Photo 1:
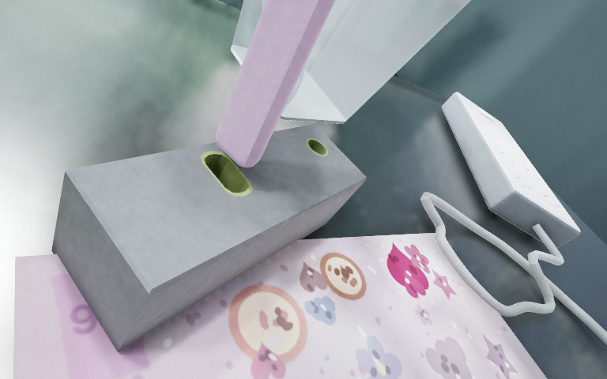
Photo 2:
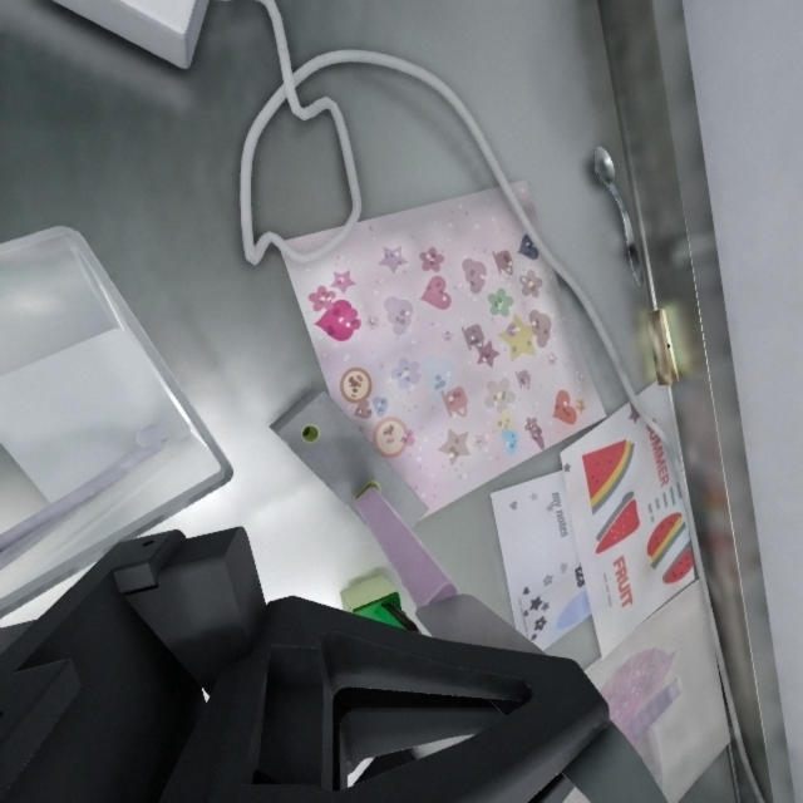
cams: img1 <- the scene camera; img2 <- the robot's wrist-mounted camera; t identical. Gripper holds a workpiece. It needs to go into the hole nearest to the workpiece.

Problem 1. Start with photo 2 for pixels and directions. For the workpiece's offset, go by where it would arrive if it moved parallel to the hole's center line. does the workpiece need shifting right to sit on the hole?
yes
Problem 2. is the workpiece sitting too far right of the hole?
no
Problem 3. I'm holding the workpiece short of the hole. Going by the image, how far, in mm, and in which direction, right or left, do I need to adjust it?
3 mm, right
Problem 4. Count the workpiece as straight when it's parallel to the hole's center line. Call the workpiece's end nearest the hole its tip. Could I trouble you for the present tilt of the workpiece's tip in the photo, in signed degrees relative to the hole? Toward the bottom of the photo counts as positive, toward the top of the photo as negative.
-4°
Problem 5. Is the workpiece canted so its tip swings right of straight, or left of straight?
Right
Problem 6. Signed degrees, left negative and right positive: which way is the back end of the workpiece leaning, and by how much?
-7°
